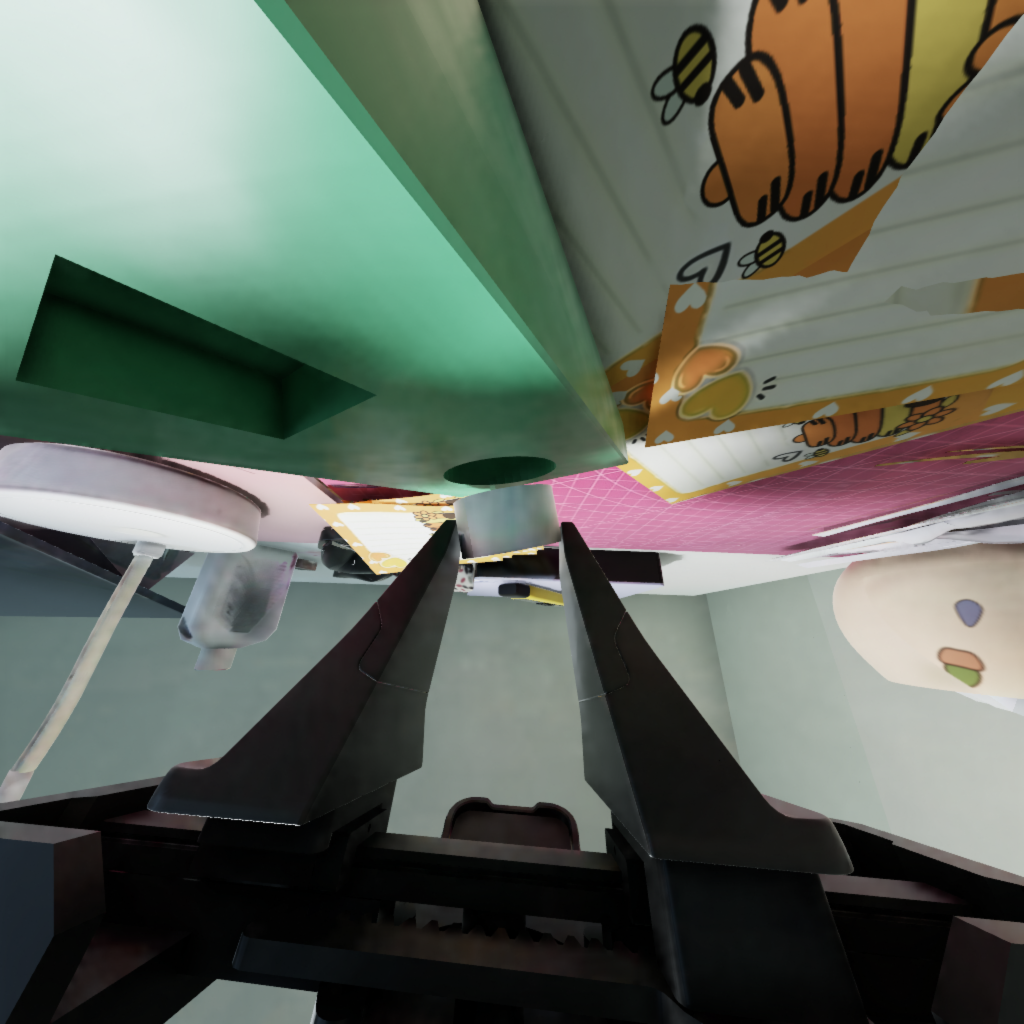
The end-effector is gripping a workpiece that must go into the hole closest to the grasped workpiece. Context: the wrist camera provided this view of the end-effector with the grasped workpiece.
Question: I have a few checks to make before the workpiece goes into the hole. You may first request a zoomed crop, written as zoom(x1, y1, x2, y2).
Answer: zoom(420, 410, 650, 640)
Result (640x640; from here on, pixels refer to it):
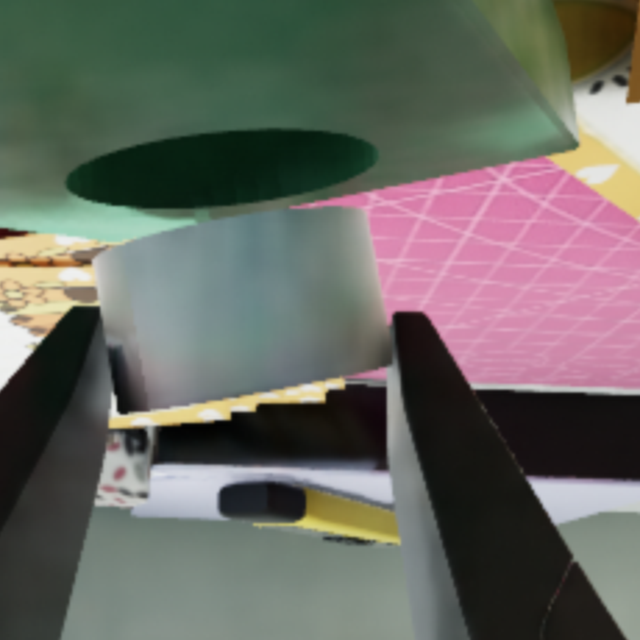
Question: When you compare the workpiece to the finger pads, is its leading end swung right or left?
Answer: left
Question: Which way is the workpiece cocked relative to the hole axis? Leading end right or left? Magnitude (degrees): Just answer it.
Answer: left, 4 degrees
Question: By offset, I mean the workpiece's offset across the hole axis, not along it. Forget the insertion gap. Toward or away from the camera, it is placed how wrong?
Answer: Too far away from the camera
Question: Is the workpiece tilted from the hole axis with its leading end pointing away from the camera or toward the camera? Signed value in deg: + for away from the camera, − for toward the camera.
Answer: -1
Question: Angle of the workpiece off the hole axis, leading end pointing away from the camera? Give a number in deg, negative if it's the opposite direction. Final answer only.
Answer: -1
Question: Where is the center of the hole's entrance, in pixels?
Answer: [223, 175]
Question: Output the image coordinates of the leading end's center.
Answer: [230, 240]
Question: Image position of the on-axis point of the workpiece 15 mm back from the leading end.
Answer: [251, 358]
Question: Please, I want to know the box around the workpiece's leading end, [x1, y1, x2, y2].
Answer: [92, 206, 366, 268]
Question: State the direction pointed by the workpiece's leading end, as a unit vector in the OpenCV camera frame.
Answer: [-0.18, -0.98, 0.08]
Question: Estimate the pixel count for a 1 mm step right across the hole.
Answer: 8.8
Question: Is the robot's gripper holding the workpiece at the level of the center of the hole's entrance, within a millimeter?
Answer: no
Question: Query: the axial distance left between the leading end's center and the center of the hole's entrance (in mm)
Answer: 5.7 mm
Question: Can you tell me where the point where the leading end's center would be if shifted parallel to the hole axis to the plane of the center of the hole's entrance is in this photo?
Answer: [226, 195]
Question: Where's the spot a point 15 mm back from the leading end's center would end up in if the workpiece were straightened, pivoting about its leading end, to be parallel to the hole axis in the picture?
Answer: [242, 359]
